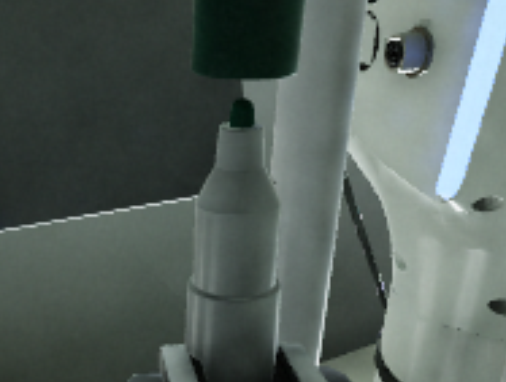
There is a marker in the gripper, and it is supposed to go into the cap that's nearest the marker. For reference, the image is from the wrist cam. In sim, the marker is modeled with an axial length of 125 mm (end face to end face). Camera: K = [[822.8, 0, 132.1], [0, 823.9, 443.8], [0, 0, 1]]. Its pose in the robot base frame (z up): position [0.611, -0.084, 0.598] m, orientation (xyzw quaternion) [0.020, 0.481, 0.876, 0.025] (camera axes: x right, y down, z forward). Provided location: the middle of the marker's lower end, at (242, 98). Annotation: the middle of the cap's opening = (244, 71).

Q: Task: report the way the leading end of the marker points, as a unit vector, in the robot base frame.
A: [0.01, 0.00, -1.00]
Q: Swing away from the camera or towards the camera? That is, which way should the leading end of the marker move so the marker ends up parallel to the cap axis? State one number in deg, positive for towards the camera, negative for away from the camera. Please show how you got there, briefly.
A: Leading end at (242, 98)
30 mm back along its center line: (234, 282)
If it were straight, that would be at (232, 282)
The difference has a component of 0.0 px towards the camera
At about 2.12 px/mm, that's 0.0 / 2.12 = 0.0 mm
Its back end leans asin(0.0 / 30) = 0° that way
Answer: 0
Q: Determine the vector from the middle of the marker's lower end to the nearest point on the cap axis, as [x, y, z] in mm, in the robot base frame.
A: [0.2, -2.2, 0.0]
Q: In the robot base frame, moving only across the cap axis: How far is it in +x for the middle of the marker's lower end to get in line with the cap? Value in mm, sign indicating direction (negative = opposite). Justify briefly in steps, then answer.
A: Move right ≈ -0.1 mm, along [-1.00, -0.06, 0.00]
Move away from the camera ≈ -2.3 mm, along [-0.06, 1.00, 0.00]
x: -0.1 × -1.0 + -2.3 × -0.06 = 0.2 mm
Answer: 0.2
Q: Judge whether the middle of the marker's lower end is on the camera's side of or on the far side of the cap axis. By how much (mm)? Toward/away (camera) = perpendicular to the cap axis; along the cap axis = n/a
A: Can't tell exactly from this view: somewhere between 6.0 mm to the camera's side and 6.0 mm to the far side. A closer look or another angle would help.
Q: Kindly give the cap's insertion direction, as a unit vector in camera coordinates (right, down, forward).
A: [-0.01, -0.84, -0.54]
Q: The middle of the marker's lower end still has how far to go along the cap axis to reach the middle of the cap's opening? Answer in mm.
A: 4.2 mm
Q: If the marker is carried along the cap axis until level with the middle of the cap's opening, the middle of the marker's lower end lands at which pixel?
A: (244, 68)
